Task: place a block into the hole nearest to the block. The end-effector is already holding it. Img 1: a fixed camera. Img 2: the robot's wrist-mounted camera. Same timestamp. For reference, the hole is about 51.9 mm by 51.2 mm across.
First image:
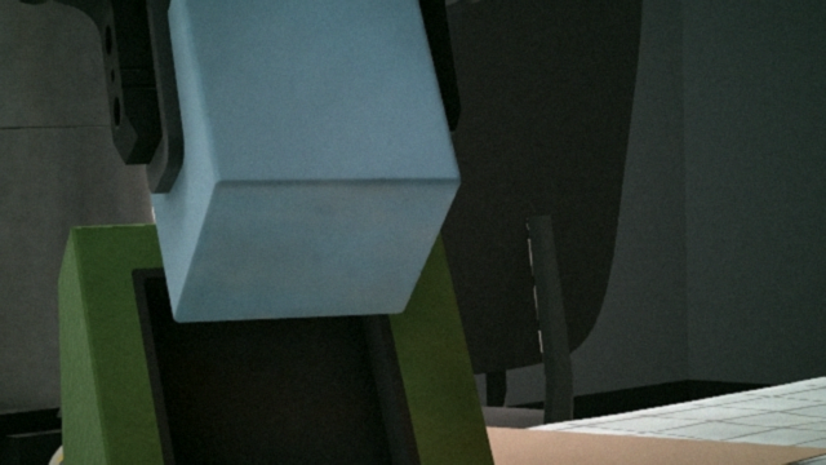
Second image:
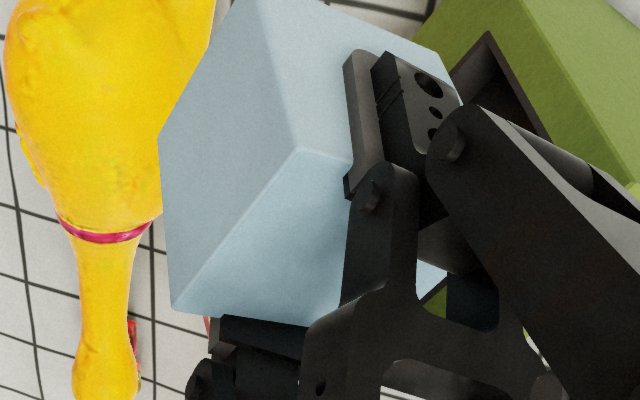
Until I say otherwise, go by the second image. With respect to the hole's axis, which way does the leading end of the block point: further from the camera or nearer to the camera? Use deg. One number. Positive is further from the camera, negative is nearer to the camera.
1
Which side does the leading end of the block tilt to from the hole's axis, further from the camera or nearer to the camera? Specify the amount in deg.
Further, 1°
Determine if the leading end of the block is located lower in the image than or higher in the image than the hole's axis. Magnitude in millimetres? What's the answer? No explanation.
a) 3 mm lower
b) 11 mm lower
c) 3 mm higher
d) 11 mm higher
b
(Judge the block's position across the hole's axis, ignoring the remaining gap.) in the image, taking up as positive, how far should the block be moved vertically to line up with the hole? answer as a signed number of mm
+11 mm
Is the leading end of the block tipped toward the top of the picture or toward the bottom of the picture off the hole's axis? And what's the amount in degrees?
Up, 1°
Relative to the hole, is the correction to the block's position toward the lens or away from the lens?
Away from the lens
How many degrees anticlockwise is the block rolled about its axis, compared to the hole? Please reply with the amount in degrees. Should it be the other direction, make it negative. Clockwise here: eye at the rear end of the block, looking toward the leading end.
0
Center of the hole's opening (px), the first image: (276, 375)
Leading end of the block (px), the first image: (268, 218)
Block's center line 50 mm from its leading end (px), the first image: (318, 77)
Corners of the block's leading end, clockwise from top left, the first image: (135, 123), (359, 118), (404, 315), (171, 326)
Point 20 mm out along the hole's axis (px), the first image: (294, 329)
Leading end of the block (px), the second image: (406, 196)
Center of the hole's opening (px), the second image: (455, 166)
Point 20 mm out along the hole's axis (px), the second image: (398, 146)
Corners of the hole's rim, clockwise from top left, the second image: (486, 38), (560, 175), (424, 297), (377, 160)
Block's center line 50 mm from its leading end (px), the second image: (212, 142)
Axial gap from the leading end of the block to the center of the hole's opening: 28 mm
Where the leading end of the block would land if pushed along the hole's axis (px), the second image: (491, 222)
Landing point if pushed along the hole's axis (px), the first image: (244, 286)
